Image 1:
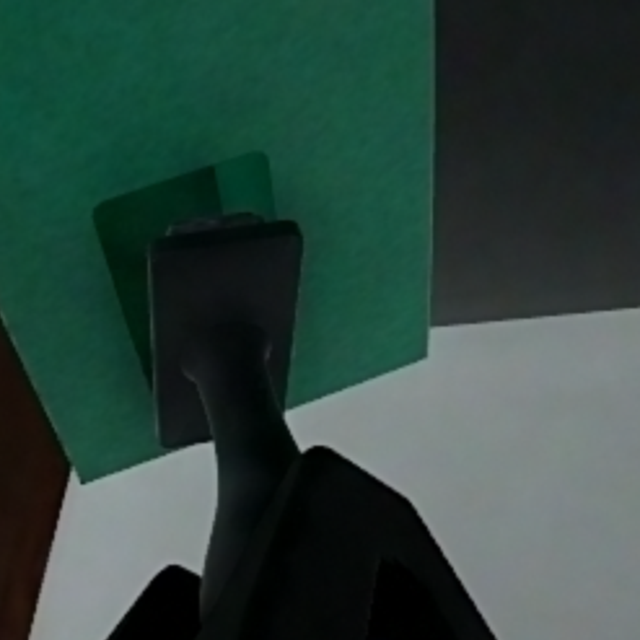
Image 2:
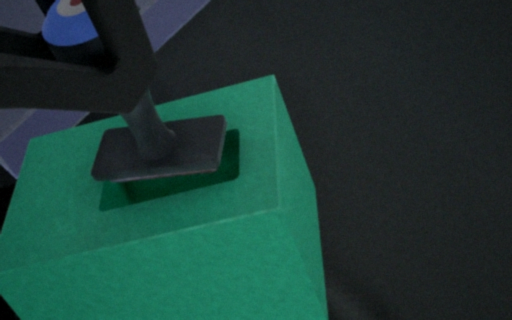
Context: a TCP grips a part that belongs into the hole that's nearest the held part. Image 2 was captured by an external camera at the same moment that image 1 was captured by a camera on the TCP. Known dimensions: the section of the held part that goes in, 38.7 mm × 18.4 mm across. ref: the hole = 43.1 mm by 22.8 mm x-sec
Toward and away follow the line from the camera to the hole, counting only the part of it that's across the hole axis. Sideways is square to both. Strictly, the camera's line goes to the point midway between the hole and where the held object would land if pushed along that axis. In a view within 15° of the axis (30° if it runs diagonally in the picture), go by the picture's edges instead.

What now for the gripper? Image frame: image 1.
Tilt the part's rear end 6° right, pivoting on its leading end. Turn it 9° counterclockwise, as seen from its rear end. Then slide it straight in.
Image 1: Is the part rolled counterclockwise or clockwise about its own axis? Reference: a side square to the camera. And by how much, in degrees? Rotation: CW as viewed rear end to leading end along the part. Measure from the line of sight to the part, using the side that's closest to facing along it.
12° clockwise
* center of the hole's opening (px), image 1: [205, 295]
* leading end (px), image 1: [211, 307]
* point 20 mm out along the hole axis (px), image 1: [256, 403]
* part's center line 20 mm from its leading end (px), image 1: [247, 424]
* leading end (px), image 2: [167, 163]
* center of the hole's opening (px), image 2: [170, 169]
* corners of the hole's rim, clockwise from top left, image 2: [107, 161], [239, 127], [239, 178], [97, 212]
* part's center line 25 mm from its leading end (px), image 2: [134, 104]
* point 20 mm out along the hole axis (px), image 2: [143, 118]
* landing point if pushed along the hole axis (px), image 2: [170, 169]
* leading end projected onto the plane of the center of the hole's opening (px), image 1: [206, 296]
